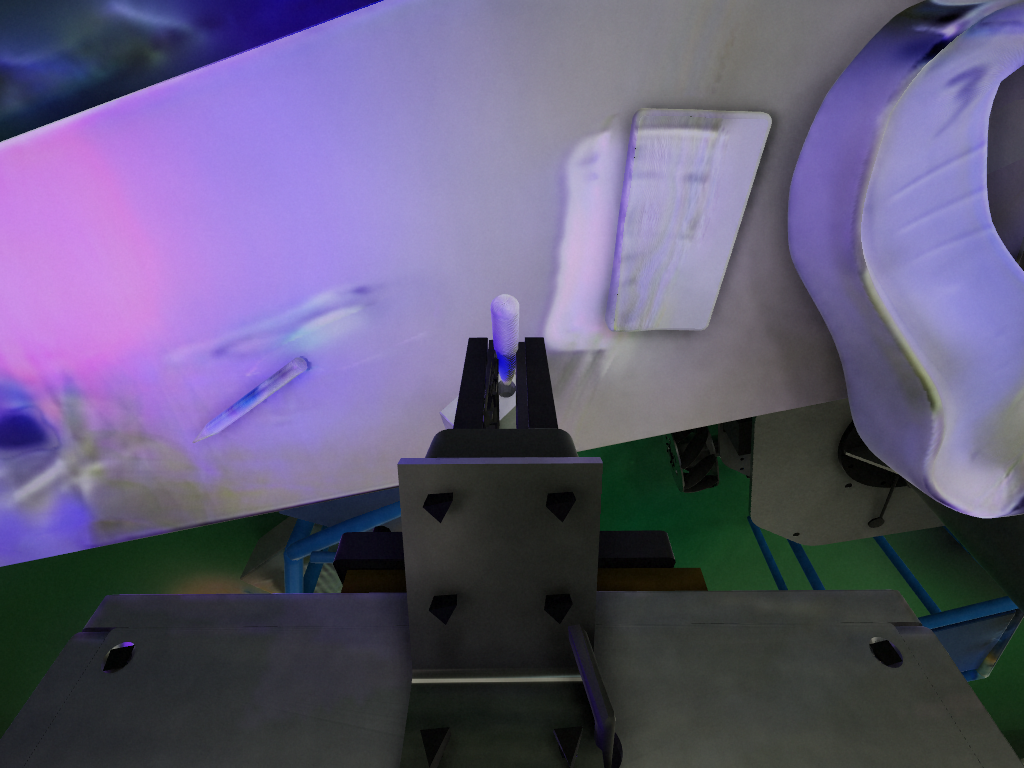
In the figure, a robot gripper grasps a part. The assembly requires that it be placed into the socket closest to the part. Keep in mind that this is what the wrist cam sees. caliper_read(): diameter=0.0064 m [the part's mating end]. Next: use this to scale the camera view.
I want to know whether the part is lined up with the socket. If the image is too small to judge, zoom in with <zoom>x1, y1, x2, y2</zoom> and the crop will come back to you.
<zoom>460, 310, 600, 450</zoom>
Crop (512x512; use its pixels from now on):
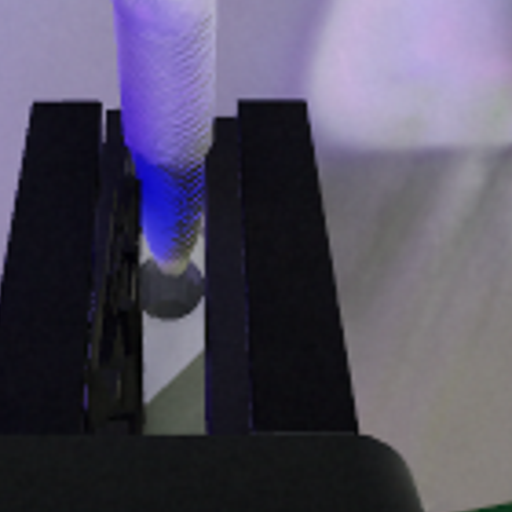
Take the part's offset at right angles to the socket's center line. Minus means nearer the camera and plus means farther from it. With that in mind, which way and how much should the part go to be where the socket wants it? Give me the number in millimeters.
+7 mm
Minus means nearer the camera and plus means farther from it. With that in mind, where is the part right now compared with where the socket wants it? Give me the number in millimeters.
-7 mm
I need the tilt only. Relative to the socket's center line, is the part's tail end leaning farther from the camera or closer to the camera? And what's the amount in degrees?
3° closer
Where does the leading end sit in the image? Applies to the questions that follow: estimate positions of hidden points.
(172, 263)
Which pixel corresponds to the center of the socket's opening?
(168, 286)
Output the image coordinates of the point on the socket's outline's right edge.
(205, 286)
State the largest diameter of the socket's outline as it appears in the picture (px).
73
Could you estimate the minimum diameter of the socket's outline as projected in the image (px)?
67
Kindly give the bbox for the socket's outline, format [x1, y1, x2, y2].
[132, 253, 204, 320]
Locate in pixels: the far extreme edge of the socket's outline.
(168, 252)
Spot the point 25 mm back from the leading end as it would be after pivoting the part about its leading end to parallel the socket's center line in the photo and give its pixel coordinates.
(174, 161)
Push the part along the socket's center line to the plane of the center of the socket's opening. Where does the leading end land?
(171, 340)
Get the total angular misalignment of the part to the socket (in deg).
3
